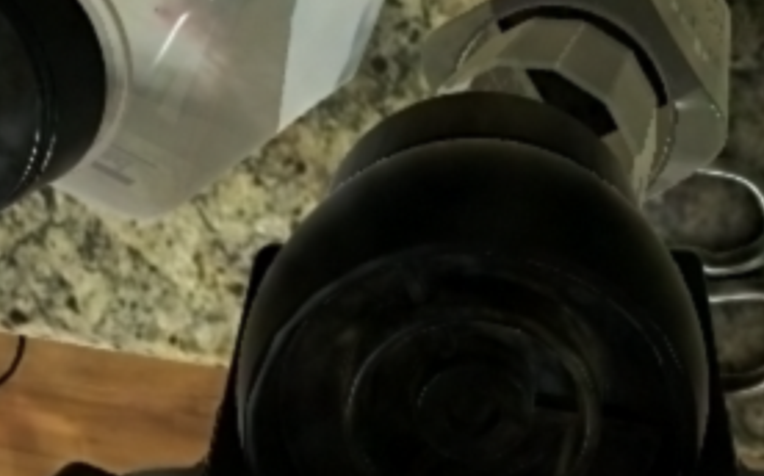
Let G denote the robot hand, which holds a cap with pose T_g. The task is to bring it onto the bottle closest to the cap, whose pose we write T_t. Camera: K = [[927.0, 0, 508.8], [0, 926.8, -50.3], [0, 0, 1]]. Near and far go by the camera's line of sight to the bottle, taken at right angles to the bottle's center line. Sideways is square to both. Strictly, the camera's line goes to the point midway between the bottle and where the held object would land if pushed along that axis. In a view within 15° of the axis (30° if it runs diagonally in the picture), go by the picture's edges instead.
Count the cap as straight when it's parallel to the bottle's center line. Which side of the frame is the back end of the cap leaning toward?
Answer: Right
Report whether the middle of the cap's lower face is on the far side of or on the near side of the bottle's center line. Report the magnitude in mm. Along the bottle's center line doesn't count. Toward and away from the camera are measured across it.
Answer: 0.2 mm to the far side
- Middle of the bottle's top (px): [523, 173]
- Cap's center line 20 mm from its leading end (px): [476, 328]
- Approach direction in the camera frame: [0.23, -0.15, 0.96]
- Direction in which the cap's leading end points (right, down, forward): [0.00, -0.23, 0.97]
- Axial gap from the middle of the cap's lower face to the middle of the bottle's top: 26.6 mm
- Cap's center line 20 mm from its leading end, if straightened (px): [439, 314]
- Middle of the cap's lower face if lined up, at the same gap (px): [483, 242]
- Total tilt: 14°
